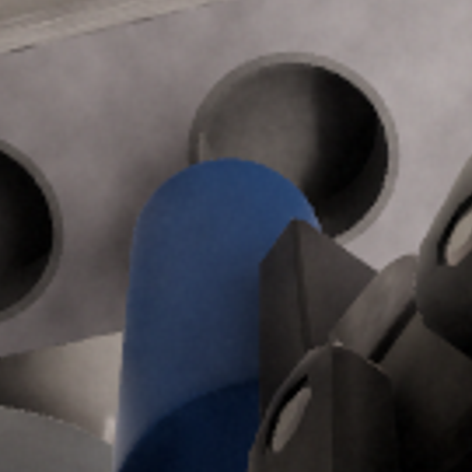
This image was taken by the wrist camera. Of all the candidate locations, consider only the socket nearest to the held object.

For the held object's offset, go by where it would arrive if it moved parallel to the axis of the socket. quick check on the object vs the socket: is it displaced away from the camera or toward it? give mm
away from the camera, 11 mm
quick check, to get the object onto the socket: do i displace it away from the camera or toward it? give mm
toward the camera, 11 mm
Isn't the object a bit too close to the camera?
No
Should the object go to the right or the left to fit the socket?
It should go to the right.
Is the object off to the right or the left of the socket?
It's off to the left.
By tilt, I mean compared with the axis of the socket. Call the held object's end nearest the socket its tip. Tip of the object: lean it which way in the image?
Right
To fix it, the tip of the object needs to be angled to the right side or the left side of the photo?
It needs to be angled to the right side.
